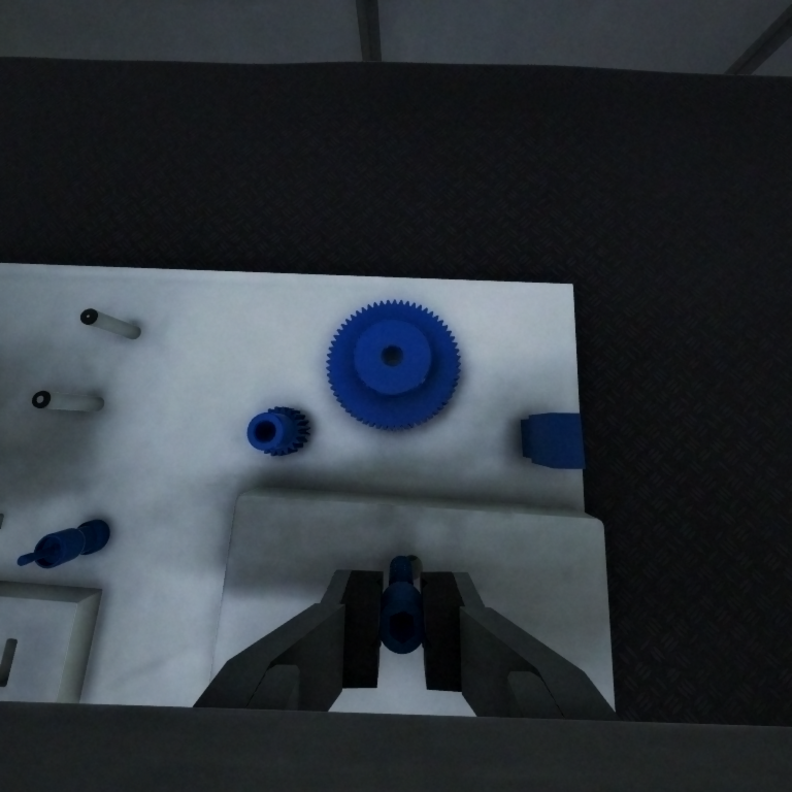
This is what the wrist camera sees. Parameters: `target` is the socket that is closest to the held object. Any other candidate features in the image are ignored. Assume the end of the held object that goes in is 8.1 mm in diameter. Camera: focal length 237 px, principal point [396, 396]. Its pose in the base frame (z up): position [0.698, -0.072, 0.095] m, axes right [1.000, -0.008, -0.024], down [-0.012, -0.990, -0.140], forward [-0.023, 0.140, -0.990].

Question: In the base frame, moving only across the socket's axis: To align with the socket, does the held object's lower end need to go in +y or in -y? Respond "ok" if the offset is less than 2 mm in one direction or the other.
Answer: -y
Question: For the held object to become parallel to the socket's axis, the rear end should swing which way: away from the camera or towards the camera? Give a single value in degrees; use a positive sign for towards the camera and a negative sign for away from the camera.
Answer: 0
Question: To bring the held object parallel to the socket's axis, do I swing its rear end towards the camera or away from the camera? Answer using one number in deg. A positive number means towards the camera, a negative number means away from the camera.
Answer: 0
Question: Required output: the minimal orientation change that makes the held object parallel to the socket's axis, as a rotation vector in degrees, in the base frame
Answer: [0, -1, 0]
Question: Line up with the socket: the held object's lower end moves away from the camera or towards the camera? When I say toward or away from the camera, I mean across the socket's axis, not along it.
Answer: Away
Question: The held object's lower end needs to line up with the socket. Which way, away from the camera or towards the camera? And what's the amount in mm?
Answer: Away, 3.8 mm
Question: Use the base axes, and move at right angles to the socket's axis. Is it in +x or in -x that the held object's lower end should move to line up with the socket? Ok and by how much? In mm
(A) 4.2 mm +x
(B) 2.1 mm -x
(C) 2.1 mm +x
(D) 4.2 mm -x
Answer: A
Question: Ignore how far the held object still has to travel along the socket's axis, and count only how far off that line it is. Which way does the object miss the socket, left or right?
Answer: left
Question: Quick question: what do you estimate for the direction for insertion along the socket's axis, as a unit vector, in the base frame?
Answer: [0.00, 0.00, -1.00]
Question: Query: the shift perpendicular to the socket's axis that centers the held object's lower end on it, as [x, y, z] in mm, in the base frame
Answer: [4.2, -3.7, 0.0]
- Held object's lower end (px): [400, 566]
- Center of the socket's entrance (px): [411, 567]
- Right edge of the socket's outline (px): [422, 567]
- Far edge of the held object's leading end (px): [401, 578]
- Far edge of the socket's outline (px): [411, 580]
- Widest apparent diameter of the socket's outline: 24 px
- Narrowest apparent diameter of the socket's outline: 22 px
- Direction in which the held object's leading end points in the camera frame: [0.01, 0.15, 0.99]
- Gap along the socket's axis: 6.2 mm
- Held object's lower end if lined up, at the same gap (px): [412, 577]
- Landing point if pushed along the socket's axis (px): [400, 557]
